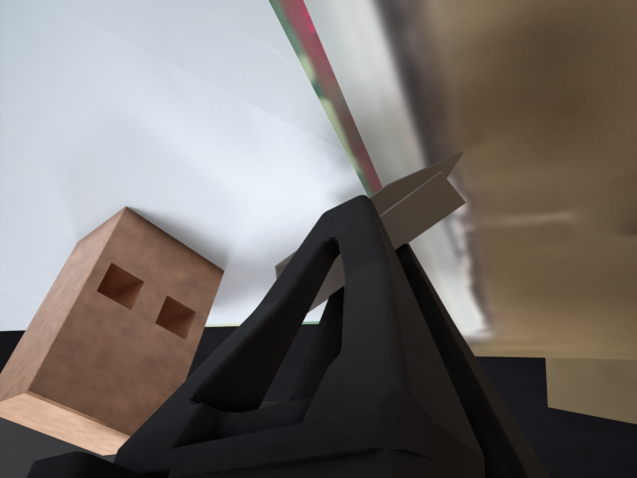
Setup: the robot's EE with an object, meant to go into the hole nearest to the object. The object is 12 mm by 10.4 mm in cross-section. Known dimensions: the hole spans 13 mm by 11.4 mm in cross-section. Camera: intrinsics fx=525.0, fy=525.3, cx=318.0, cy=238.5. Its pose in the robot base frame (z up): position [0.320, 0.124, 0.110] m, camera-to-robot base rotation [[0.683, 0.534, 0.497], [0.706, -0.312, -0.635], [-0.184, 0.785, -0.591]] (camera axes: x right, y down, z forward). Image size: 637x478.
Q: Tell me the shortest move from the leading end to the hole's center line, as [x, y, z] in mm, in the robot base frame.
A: [-0.8, 0.0, -6.3]
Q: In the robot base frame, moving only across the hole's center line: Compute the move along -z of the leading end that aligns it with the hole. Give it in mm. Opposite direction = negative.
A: 6
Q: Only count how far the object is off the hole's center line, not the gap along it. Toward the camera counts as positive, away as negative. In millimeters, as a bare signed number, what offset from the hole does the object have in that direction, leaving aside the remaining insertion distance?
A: 4
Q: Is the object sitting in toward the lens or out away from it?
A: in
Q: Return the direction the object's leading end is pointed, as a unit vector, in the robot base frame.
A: [-0.06, -0.92, 0.39]
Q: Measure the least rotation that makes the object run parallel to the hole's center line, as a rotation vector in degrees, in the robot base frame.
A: [23, 0, 4]
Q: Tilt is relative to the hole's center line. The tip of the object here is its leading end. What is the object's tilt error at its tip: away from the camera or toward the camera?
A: The tip is off by 19° toward the camera.
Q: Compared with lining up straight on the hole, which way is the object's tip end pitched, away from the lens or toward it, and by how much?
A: Toward the lens, 19°
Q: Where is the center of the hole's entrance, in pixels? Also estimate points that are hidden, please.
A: (176, 317)
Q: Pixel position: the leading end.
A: (290, 290)
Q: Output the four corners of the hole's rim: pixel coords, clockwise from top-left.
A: (167, 295), (196, 312), (185, 340), (155, 323)
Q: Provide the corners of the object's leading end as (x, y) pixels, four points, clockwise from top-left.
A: (274, 266), (302, 288), (306, 314), (276, 292)
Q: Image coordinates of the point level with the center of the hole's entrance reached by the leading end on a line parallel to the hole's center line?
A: (172, 334)
